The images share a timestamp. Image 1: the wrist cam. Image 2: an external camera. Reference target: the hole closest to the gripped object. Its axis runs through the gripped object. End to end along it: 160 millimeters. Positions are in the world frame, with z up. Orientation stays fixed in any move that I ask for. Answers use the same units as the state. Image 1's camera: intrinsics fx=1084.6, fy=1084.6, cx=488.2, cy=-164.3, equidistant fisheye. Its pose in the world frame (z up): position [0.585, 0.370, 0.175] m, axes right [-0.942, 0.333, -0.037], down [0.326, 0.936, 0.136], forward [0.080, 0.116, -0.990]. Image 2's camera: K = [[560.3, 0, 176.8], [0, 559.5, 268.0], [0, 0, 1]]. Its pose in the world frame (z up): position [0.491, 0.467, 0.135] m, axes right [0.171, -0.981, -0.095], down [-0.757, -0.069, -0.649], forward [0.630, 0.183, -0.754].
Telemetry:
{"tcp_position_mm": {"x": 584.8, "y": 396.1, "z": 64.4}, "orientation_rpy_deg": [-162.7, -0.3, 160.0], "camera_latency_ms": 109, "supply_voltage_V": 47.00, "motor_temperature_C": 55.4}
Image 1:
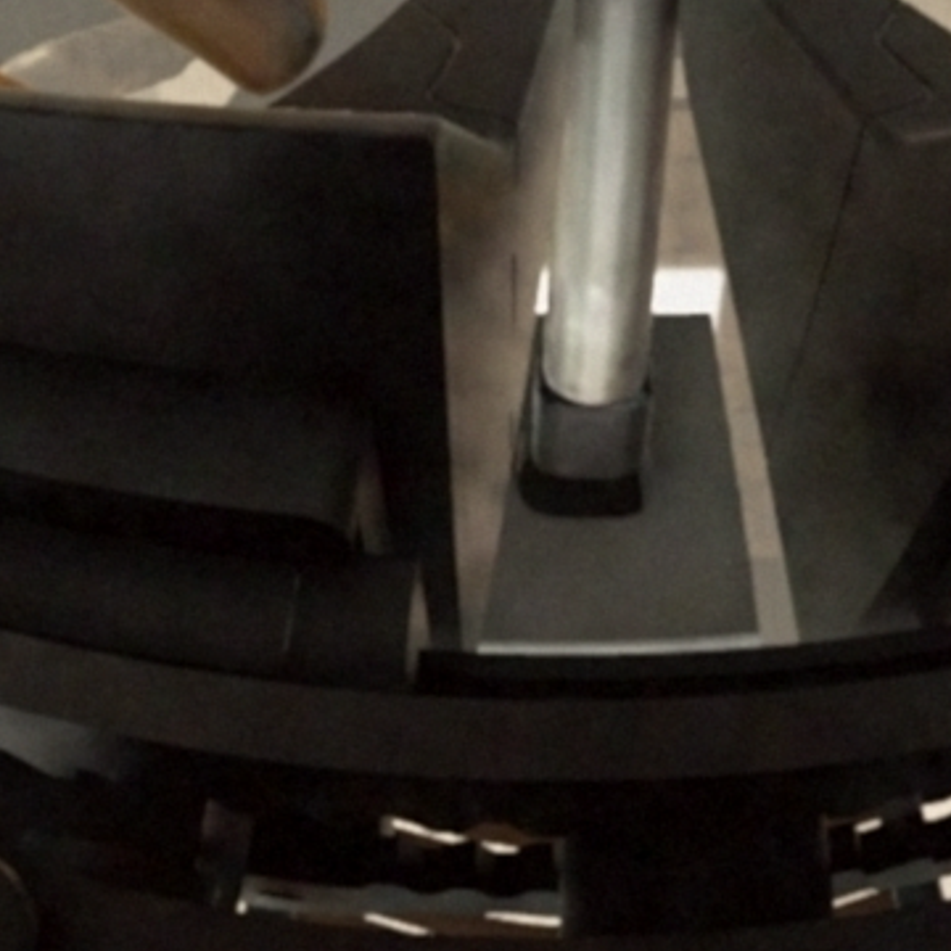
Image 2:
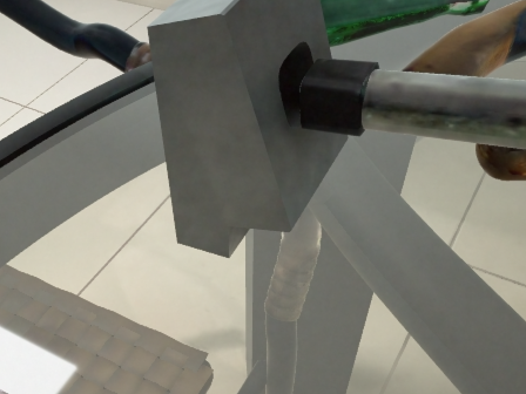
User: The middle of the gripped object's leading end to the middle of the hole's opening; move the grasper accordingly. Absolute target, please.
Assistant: {"x": 585.9, "y": 398.1, "z": 65.8}
